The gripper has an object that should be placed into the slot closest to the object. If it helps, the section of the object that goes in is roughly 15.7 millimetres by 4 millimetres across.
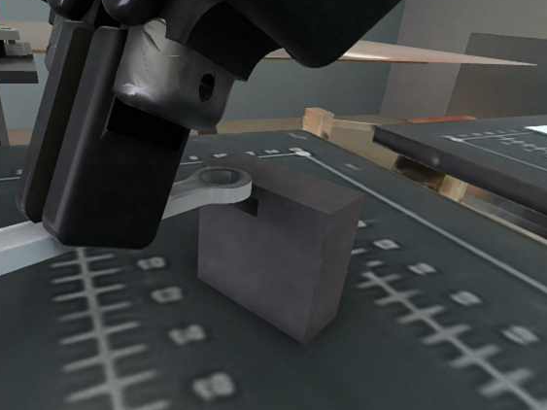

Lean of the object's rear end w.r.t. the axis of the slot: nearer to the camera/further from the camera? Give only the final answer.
Further

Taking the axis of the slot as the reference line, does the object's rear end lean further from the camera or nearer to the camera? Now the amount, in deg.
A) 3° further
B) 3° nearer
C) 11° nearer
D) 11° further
A

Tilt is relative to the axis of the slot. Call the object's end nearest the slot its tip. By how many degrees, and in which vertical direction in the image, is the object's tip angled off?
2° down

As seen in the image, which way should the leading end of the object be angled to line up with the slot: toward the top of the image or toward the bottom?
top

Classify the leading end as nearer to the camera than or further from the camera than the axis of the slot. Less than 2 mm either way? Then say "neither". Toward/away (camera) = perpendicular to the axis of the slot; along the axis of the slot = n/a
Nearer
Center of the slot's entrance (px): x=235, y=198
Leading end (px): x=242, y=177
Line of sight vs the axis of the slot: 46°
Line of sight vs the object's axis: 47°
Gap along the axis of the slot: 1.8 mm
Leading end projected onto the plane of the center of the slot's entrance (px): x=247, y=176
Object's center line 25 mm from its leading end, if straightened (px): x=174, y=202
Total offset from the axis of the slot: 9.2 mm
